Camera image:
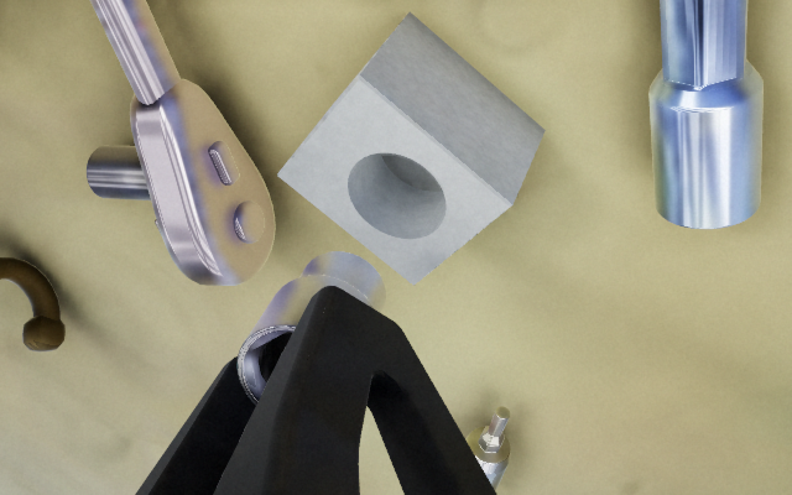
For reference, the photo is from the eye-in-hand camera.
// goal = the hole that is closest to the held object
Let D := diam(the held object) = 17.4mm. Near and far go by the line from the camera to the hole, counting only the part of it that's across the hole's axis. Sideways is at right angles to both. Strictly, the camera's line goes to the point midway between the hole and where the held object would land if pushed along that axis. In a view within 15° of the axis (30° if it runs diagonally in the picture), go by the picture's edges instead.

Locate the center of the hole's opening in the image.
[396, 197]

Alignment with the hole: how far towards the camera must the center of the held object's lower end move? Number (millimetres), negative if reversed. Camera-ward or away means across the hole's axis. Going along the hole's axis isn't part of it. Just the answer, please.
6

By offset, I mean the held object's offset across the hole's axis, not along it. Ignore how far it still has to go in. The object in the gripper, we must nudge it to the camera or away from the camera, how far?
To the camera, 6 mm.

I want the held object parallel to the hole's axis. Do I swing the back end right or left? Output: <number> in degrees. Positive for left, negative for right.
2

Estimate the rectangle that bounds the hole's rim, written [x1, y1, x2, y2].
[348, 153, 446, 239]

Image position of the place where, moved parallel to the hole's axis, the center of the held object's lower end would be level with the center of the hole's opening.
[385, 219]

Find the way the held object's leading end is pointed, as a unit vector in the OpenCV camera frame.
[0.22, -0.46, 0.86]

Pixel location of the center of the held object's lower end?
[343, 289]

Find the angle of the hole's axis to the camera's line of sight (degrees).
42°

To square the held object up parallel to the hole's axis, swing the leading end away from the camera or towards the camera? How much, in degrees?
Towards, 15°

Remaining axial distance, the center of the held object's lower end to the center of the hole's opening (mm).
19 mm
